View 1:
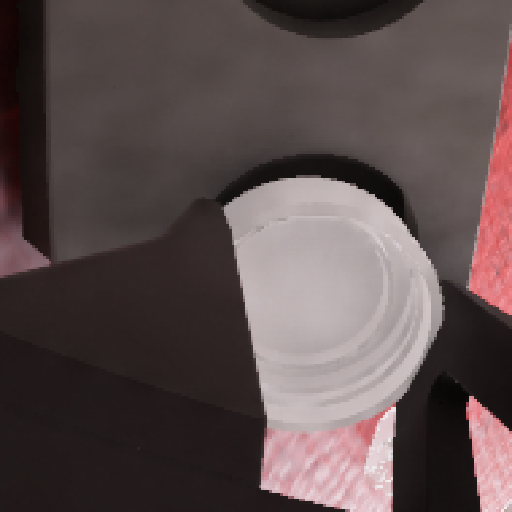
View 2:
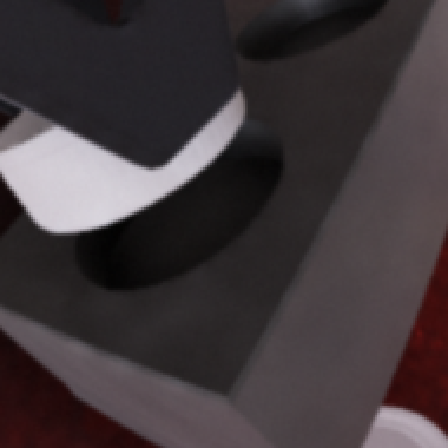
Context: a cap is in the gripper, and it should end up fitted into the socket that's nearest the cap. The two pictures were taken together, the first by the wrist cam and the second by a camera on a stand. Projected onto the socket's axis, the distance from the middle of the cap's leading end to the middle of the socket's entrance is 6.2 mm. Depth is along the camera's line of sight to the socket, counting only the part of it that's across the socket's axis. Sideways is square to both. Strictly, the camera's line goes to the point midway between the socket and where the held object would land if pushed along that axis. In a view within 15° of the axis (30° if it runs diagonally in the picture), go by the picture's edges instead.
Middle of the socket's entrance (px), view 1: [307, 256]
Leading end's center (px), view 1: [303, 281]
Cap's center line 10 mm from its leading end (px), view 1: [309, 312]
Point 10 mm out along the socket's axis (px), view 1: [318, 293]
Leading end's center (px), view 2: [142, 164]
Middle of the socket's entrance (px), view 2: [172, 194]
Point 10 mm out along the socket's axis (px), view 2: [136, 142]
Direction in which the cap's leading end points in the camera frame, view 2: [0.43, 0.81, 0.39]
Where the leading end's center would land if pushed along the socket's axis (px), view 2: [164, 195]
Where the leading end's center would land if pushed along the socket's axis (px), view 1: [296, 258]
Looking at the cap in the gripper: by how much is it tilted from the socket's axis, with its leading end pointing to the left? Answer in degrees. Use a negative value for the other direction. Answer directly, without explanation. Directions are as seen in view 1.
-2
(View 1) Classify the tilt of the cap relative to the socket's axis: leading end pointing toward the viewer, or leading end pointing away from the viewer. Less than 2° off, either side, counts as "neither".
Away
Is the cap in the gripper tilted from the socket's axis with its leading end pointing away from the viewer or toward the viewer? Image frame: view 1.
Away
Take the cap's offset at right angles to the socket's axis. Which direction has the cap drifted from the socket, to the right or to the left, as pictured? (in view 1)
It has drifted to the left.
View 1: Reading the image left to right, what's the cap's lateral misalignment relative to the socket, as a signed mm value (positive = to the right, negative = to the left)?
-1.6 mm
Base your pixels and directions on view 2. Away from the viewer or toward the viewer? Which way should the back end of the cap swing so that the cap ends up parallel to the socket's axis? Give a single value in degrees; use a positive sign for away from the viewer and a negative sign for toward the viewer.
-8
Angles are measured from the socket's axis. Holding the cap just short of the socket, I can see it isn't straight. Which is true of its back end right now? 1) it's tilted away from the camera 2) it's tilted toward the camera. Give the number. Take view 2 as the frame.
1
